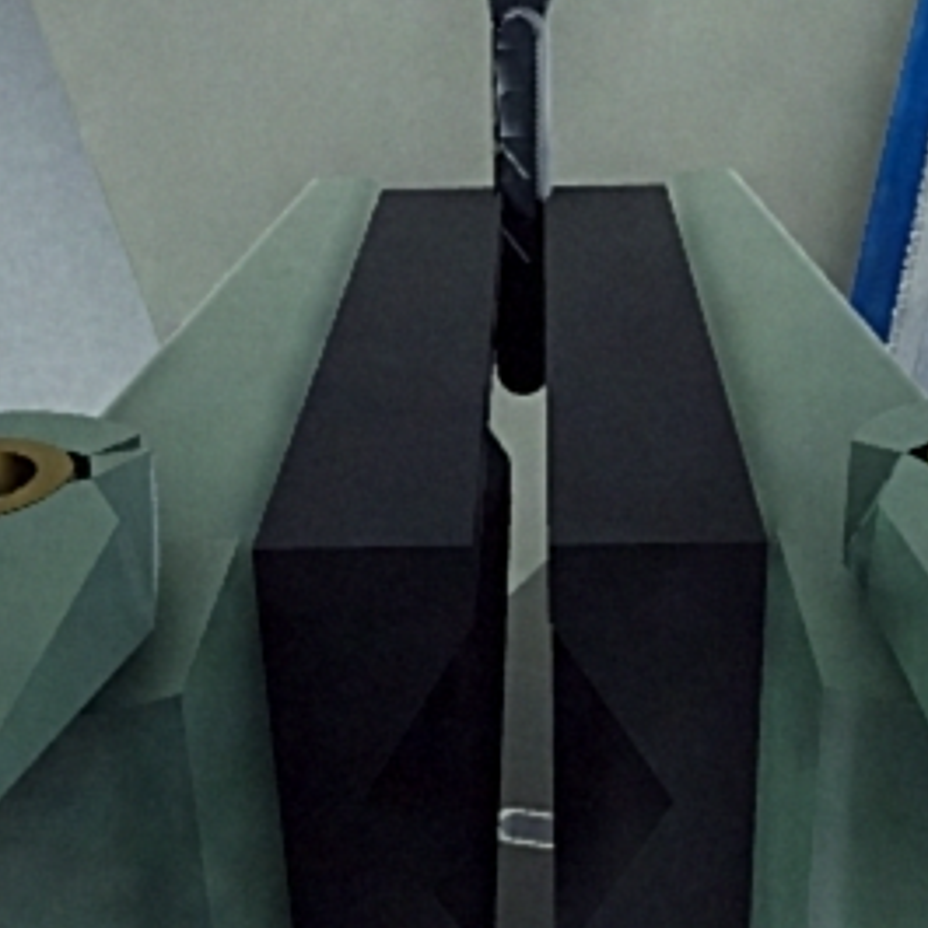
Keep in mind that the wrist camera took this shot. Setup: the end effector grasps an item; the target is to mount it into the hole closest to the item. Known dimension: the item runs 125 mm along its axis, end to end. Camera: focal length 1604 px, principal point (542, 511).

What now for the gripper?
Swing the item's tail end 7° to the right and 15° toward the viewer, pivoting on its leading end. Shift the item 4.2 mm to the right and 2.9 mm away from the viewer. Then slide it straight in.
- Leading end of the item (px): (524, 395)
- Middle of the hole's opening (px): (538, 828)
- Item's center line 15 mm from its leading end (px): (521, 147)
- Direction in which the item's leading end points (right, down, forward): [0.01, 0.98, 0.18]
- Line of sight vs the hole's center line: 54°
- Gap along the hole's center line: 34.4 mm
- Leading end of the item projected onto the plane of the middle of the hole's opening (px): (476, 846)
